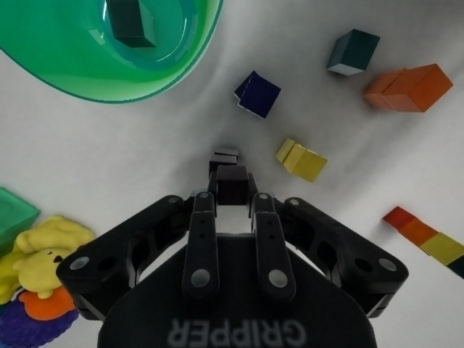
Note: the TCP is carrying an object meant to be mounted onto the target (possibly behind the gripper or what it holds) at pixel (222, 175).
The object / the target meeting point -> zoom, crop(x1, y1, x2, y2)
crop(190, 130, 290, 230)
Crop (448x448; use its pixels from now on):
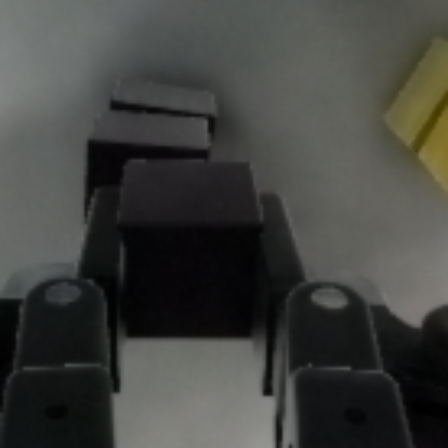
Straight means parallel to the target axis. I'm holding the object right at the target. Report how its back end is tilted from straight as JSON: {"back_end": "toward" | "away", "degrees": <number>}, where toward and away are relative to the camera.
{"back_end": "away", "degrees": 7}
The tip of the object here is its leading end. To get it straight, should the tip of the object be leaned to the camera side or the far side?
Lean it 7° to the far side.
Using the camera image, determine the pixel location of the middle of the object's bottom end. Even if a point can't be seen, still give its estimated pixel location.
[187, 214]
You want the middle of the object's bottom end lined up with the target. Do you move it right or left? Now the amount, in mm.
9.2 mm left
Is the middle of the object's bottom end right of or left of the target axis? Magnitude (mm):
9.2 mm right
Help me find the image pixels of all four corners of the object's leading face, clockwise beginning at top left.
[125, 158], [252, 159], [245, 265], [127, 265]
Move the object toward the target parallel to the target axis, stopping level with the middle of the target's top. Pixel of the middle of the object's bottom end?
[187, 208]
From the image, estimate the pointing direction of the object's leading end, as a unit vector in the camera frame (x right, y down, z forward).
[-0.01, -0.48, 0.88]
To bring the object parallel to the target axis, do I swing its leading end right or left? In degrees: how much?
2° right
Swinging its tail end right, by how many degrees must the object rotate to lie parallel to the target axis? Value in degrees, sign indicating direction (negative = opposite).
-2
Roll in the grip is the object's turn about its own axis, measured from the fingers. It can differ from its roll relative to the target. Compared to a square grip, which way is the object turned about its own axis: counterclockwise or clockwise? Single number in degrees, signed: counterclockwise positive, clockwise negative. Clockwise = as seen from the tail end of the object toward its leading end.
1
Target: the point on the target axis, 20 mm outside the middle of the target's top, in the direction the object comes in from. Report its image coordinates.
[138, 241]
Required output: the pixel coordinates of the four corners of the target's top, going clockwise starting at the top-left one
[85, 139], [210, 149], [199, 261], [81, 252]
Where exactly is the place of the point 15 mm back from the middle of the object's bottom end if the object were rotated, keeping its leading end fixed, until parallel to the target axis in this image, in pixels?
[187, 244]
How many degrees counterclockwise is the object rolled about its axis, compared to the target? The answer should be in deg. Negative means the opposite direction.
4
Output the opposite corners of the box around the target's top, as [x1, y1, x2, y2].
[81, 139, 210, 261]
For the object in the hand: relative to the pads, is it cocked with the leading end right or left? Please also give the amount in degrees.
0°
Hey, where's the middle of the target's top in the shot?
[144, 202]
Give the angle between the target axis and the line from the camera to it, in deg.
22
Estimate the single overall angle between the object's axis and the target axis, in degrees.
7
